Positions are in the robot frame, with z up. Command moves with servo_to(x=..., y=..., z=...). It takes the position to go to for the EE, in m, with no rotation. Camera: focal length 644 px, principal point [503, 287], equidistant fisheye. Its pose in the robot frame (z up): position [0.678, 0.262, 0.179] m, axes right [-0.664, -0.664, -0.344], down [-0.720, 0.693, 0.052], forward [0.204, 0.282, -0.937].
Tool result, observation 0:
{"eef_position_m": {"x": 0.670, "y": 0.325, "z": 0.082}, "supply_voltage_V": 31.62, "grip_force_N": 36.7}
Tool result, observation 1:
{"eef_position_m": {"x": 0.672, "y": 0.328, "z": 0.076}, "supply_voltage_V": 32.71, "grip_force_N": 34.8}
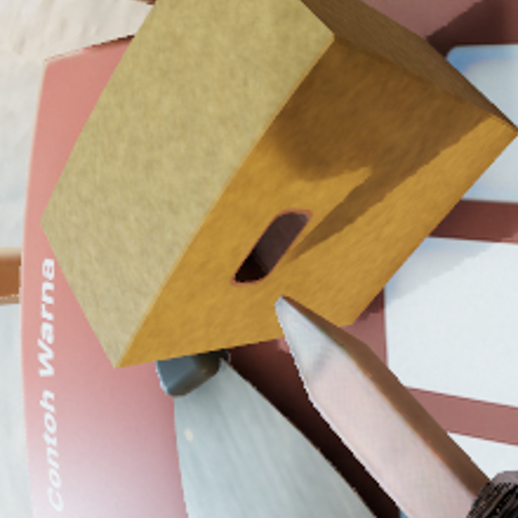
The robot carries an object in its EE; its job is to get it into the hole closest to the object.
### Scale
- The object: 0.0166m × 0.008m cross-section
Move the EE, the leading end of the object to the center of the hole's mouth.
servo_to(x=0.679, y=0.319, z=0.080)
